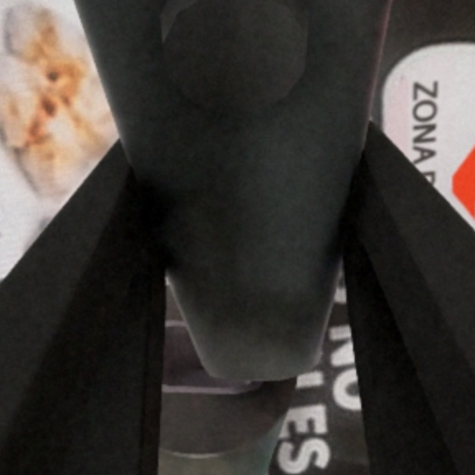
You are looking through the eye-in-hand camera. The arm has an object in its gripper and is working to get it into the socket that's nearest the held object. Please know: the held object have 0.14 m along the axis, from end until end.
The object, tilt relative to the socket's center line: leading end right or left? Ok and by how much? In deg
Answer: right, 7.4°
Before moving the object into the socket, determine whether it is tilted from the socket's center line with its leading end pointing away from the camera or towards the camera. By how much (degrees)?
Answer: away, 10.4°
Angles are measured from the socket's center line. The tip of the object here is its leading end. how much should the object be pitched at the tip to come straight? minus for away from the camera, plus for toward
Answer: +10.4°
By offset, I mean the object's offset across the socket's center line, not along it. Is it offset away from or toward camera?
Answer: Toward
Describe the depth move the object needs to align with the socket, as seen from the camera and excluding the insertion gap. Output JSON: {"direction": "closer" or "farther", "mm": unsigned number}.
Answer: {"direction": "farther", "mm": 1.6}
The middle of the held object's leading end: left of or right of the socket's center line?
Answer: right
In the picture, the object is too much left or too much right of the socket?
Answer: Too much right
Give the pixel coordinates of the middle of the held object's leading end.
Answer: (260, 359)
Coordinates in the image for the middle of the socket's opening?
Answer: (201, 355)
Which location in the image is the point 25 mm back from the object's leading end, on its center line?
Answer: (257, 308)
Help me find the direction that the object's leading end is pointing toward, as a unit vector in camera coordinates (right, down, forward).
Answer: [0.05, 0.60, 0.80]
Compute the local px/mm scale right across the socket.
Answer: 4.2
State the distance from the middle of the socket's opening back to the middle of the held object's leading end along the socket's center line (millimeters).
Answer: 4.9 mm
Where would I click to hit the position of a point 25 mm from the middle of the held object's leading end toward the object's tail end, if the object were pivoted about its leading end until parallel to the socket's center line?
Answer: (276, 291)
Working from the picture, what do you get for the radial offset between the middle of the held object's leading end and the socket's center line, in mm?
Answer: 13.7 mm
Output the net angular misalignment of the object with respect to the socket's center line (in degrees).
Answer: 12.7°
